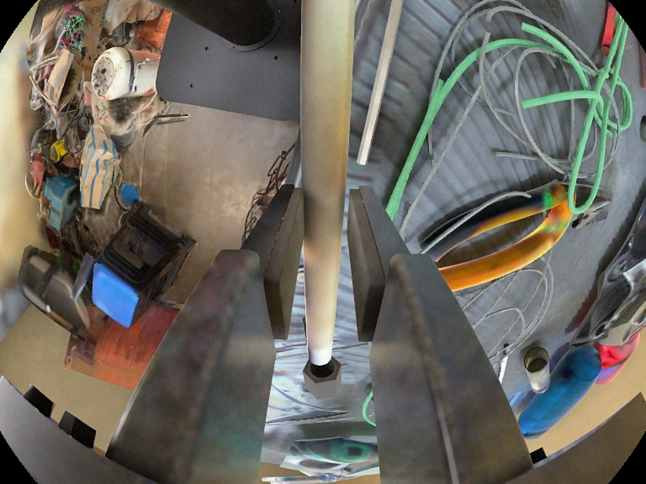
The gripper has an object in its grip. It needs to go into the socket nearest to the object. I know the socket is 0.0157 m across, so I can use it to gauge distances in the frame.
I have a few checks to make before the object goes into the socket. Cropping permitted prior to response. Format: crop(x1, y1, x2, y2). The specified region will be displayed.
crop(270, 280, 380, 390)
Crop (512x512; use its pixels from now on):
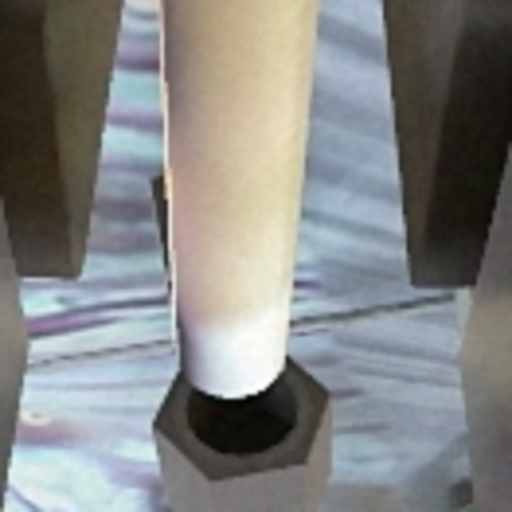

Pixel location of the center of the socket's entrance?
(242, 408)

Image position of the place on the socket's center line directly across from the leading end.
(238, 365)

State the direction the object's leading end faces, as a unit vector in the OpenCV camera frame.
[-0.02, 0.81, 0.59]

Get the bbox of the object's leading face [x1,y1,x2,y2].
[175, 306, 286, 400]

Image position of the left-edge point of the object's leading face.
(175, 355)

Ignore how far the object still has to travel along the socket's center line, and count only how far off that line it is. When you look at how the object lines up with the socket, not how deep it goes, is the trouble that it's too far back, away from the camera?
Yes

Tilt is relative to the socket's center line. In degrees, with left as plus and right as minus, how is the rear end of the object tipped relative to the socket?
-3°

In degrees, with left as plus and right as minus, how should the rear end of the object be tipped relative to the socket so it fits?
+3°

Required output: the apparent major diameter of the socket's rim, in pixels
112 px

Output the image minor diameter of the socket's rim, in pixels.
91 px

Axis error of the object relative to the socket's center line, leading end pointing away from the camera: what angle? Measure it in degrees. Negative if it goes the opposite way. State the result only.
6

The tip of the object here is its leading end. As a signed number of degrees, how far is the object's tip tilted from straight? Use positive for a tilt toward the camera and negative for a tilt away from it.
-6°

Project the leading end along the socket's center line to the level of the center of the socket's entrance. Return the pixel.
(235, 396)

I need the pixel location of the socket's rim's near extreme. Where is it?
(246, 456)

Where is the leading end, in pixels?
(230, 352)

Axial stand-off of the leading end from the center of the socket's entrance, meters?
0.0114 m
